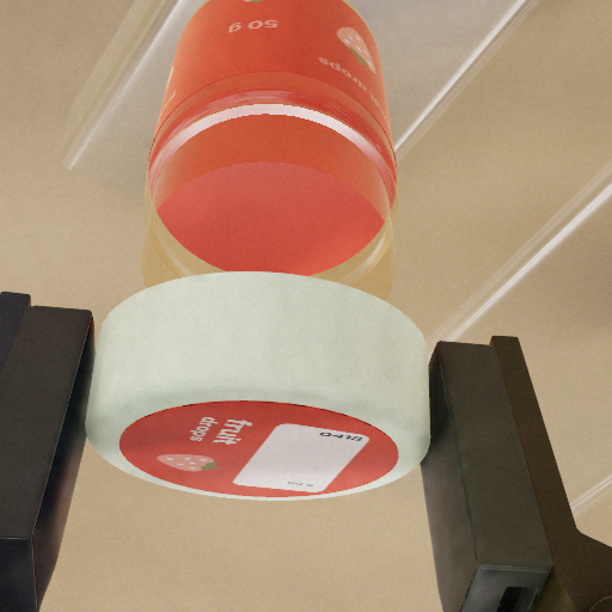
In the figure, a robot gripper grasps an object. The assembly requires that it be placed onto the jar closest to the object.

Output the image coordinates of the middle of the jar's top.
(268, 270)
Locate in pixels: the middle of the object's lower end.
(264, 353)
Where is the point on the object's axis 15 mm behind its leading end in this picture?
(259, 437)
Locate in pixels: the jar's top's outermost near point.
(275, 161)
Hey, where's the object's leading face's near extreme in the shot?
(269, 270)
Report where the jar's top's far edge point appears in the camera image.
(263, 362)
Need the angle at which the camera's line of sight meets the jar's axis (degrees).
39°
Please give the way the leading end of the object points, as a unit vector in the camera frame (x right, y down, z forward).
[0.02, -0.85, 0.53]
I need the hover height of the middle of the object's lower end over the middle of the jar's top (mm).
19.4 mm
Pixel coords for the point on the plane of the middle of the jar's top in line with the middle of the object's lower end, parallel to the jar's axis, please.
(269, 280)
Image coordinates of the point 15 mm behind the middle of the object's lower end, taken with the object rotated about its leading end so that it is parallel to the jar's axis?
(260, 420)
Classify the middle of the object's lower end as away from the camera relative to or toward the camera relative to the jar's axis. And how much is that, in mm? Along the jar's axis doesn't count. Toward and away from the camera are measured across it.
away, 2.4 mm
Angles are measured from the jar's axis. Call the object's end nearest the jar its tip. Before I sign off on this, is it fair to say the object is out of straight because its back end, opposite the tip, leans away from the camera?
Yes
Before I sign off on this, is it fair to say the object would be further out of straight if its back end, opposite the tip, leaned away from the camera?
Yes
